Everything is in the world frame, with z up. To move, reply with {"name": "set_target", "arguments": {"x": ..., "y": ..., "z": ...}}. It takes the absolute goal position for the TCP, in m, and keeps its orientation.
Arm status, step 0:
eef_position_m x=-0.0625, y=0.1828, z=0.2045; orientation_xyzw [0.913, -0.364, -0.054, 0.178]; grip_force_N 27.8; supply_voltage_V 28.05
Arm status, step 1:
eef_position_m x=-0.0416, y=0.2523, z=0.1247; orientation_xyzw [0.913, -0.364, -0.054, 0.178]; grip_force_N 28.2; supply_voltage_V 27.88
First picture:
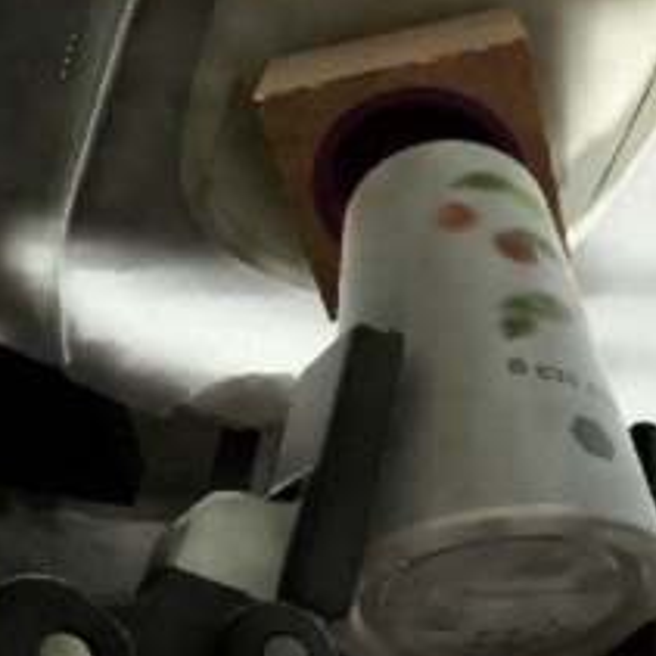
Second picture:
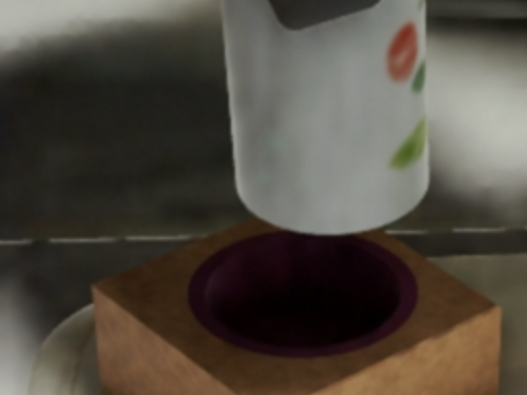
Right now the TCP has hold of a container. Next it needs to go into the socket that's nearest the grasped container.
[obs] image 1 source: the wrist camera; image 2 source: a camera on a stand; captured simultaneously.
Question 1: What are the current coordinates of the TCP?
x=-0.0416, y=0.2523, z=0.1247
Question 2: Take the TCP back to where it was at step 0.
{"name": "set_target", "arguments": {"x": -0.0625, "y": 0.1828, "z": 0.2045}}
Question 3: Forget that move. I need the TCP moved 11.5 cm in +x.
{"name": "set_target", "arguments": {"x": 0.0734, "y": 0.2523, "z": 0.1247}}
